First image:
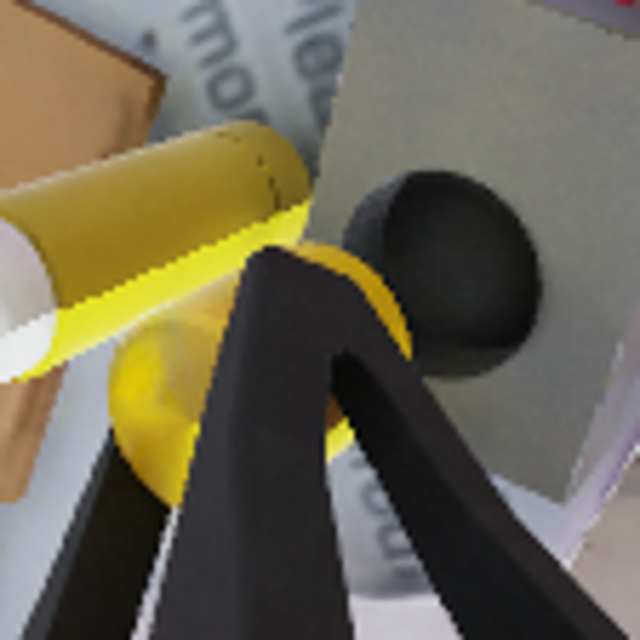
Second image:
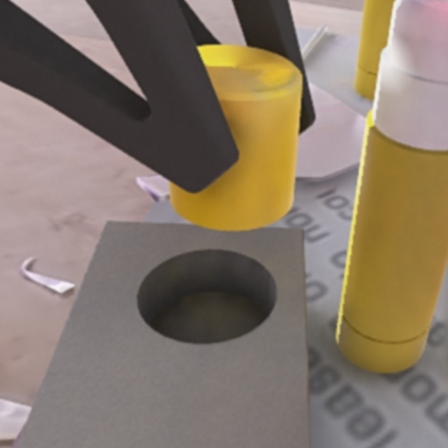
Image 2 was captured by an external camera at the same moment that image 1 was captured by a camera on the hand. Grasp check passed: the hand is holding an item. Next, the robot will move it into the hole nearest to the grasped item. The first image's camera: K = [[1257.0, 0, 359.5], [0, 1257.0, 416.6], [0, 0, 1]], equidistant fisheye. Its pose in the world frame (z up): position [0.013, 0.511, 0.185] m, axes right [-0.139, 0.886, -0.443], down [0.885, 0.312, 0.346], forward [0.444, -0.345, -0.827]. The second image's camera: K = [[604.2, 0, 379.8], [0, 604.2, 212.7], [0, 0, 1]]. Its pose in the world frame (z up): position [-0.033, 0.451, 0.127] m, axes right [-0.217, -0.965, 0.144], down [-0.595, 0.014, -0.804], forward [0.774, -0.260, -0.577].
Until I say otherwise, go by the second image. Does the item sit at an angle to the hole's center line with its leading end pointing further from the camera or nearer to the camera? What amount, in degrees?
Nearer, 2°

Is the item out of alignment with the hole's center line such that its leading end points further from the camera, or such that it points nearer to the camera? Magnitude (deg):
Nearer, 2°

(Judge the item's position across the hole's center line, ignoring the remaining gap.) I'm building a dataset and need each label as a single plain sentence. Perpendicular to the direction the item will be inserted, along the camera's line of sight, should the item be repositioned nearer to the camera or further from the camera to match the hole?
It should be repositioned nearer to the camera.

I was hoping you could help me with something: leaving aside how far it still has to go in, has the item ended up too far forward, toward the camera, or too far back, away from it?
back
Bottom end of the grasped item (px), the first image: [318, 339]
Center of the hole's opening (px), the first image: [437, 277]
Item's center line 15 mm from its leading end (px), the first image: [258, 379]
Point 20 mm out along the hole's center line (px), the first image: [377, 315]
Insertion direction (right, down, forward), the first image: [0.44, -0.35, 0.83]
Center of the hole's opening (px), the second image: [209, 292]
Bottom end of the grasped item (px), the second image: [232, 195]
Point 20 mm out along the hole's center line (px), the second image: [207, 224]
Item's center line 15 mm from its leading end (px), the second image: [233, 133]
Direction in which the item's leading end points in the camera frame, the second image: [-0.15, 0.82, 0.55]
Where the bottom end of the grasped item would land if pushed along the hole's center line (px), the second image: [232, 281]
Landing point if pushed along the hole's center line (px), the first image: [400, 288]

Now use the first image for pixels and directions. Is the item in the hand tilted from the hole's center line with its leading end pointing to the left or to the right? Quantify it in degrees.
Right, 1°
